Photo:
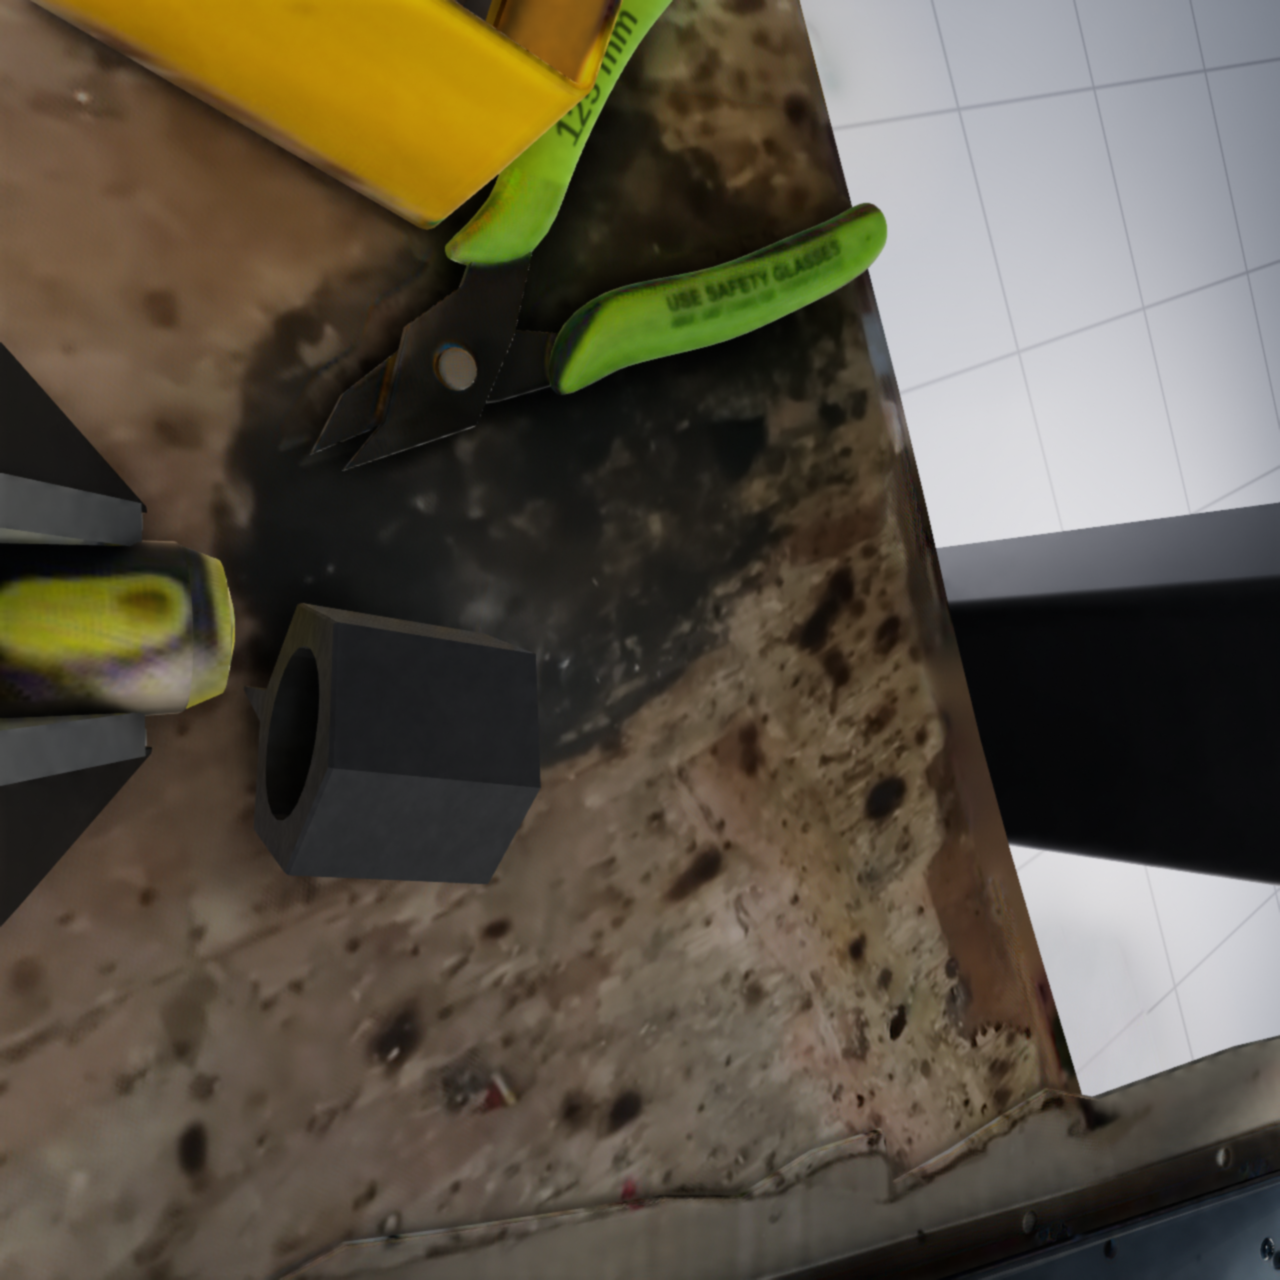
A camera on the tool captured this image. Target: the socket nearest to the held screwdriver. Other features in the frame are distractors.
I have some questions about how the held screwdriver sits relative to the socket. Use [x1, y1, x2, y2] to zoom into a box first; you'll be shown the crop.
[0, 260, 660, 920]
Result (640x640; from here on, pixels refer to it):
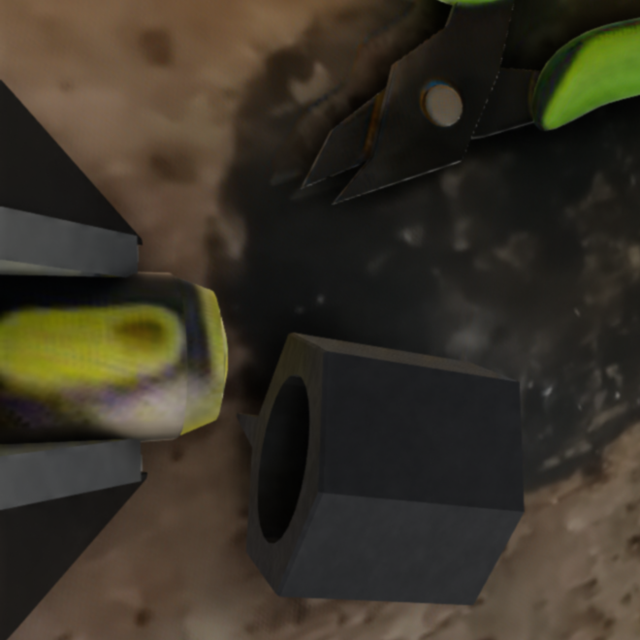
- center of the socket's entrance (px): [282, 458]
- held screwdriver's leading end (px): [222, 355]
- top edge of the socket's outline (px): [295, 373]
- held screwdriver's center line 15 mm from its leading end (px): [110, 357]
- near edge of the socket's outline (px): [306, 464]
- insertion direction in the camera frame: [0.84, 0.15, 0.52]
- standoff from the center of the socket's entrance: 10 mm
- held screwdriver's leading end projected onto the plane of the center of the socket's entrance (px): [290, 365]
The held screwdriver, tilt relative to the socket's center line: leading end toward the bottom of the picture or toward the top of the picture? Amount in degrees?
10° up
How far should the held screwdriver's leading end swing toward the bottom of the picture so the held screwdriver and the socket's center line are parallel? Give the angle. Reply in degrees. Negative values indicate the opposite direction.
10
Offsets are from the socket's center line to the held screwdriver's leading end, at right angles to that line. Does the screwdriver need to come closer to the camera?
Yes.
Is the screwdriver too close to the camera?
No.
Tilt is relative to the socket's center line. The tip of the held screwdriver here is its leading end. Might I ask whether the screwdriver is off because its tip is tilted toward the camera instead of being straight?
Yes
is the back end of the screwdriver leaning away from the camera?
yes
